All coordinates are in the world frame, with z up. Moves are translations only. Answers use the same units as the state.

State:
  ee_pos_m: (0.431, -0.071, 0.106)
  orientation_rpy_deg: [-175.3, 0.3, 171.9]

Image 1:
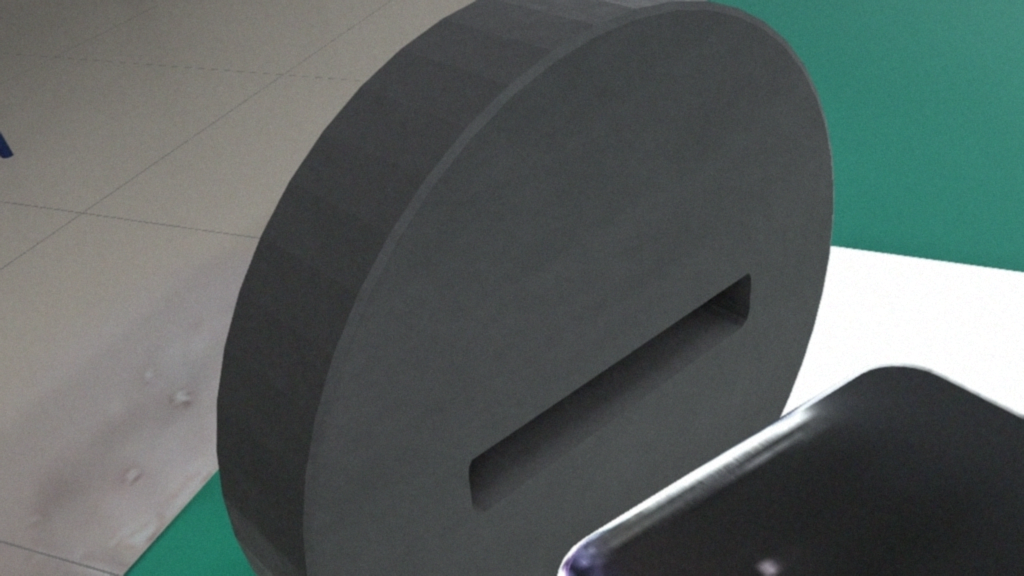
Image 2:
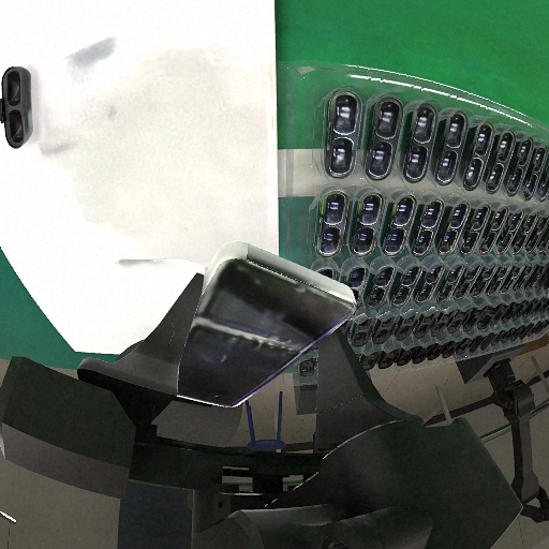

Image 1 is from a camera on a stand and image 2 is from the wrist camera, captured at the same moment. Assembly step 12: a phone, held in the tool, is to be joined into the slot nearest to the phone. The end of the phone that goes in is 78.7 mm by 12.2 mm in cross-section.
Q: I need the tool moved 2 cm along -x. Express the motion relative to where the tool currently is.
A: (-0.020, 0.000, 0.000)
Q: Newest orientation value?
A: [-175.3, 0.3, 171.9]
